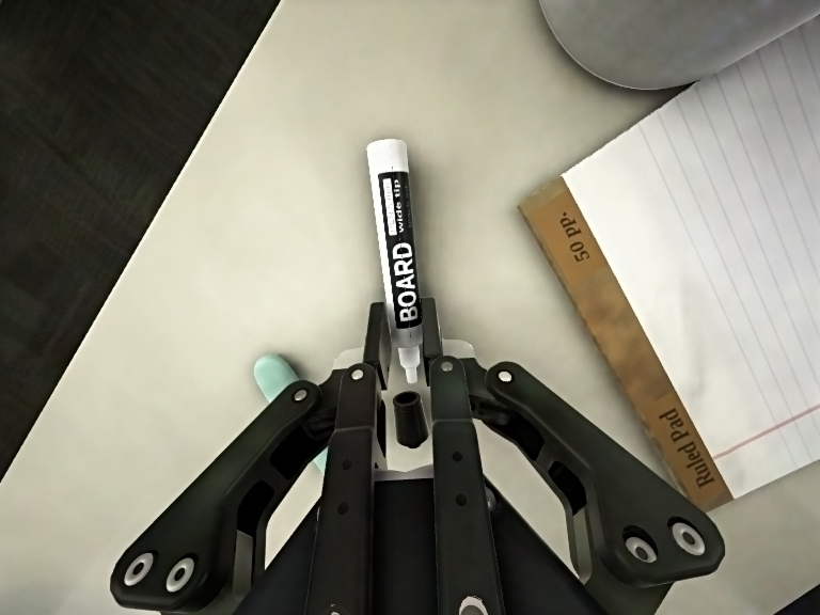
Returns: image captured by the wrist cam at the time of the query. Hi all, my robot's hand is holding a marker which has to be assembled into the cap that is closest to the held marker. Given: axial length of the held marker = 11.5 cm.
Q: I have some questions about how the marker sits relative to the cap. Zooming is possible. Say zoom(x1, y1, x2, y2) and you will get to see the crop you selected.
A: zoom(360, 330, 470, 440)
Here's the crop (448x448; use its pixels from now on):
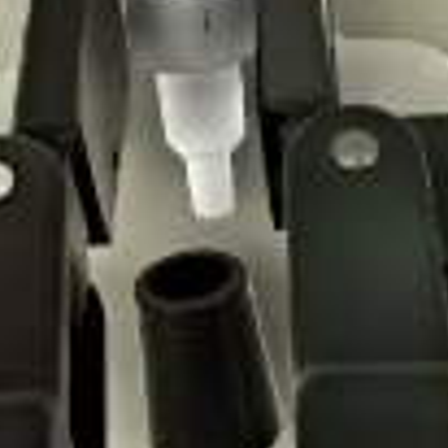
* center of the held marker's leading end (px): (214, 213)
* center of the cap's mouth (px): (189, 278)
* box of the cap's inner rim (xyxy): [148, 256, 230, 301]
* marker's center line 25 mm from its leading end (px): (195, 41)
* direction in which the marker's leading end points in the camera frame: [0.10, 0.95, 0.28]
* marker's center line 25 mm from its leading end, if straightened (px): (185, 37)
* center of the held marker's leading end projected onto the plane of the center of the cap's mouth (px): (221, 259)
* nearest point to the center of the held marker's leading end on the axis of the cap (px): (181, 231)
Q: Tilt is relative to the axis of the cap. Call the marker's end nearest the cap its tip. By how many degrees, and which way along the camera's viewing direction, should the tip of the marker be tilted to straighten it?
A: 5° toward the camera
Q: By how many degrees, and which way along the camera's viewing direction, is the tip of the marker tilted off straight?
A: 5° away from the camera
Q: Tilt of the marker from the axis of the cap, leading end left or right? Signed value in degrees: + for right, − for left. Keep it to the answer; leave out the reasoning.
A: -3
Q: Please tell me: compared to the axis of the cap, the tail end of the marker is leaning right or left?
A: right
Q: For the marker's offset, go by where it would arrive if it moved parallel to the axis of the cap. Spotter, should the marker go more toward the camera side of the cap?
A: Yes
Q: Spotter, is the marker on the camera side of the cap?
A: No
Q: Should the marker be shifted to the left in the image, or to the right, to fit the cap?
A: It should be shifted to the left.
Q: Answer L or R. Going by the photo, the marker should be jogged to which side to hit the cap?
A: L
